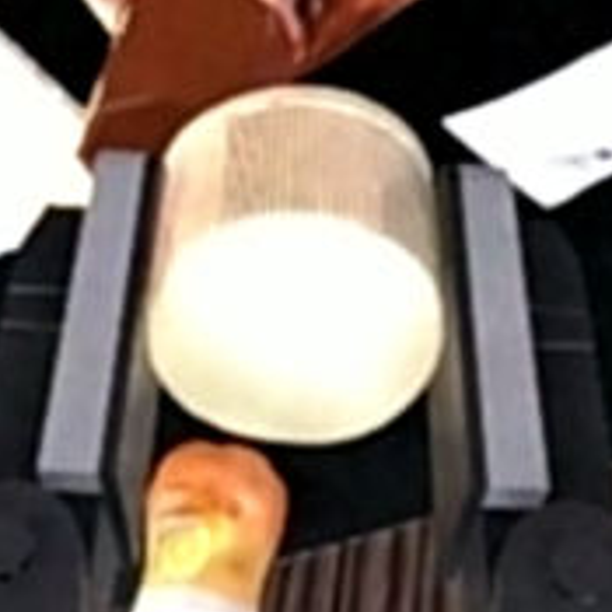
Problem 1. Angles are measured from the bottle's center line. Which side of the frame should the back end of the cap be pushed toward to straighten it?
Left
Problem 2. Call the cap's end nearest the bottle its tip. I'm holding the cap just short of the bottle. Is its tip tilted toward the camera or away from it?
Away from the camera.
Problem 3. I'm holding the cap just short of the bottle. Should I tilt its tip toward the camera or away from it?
Toward the camera.
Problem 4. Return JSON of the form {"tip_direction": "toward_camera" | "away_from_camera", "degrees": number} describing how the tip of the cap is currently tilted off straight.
{"tip_direction": "away_from_camera", "degrees": 15.0}
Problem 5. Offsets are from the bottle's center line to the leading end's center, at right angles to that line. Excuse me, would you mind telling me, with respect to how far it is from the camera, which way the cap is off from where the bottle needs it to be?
Too near the camera
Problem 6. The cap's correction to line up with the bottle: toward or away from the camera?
Away
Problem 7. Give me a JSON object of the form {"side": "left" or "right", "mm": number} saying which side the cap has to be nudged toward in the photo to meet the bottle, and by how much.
{"side": "left", "mm": 15.0}
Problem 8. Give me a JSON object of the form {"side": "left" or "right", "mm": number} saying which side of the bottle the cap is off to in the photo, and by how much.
{"side": "right", "mm": 15.0}
